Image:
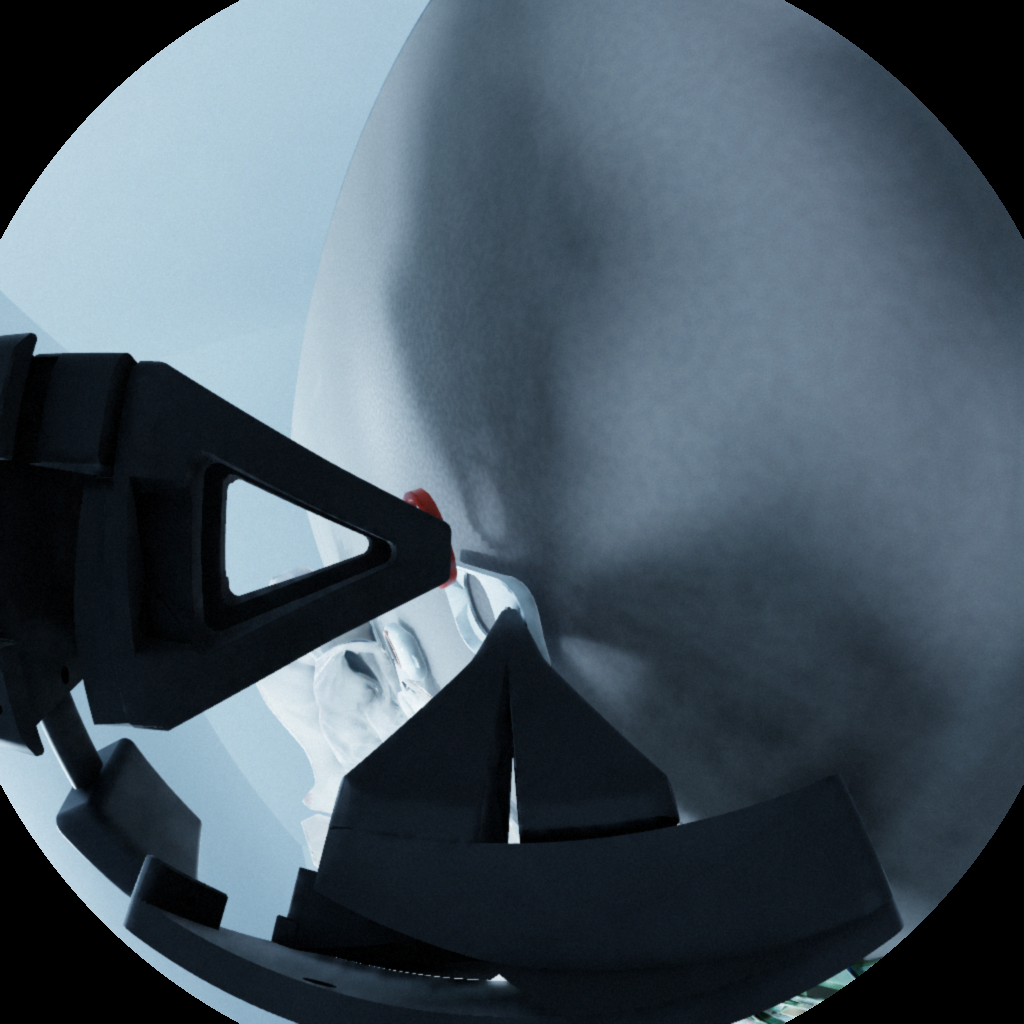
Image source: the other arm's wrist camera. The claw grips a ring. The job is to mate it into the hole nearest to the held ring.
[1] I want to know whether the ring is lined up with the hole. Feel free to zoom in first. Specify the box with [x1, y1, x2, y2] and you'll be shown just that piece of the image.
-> [250, 280, 790, 820]
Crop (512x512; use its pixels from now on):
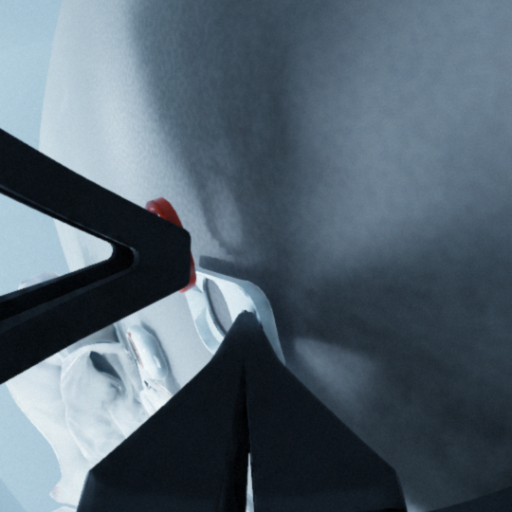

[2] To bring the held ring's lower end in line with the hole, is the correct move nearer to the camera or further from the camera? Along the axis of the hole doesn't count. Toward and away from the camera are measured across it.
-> further

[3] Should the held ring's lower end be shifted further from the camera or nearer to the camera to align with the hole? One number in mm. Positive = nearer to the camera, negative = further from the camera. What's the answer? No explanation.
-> -13.4

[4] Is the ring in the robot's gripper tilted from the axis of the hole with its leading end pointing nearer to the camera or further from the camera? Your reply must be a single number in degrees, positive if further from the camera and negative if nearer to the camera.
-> 0

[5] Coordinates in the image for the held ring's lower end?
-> (175, 243)

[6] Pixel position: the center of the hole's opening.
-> (222, 323)

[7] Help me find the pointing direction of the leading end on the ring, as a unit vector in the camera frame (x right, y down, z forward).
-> [0.80, -0.31, 0.51]

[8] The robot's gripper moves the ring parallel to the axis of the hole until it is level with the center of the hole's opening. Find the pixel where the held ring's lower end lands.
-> (201, 234)
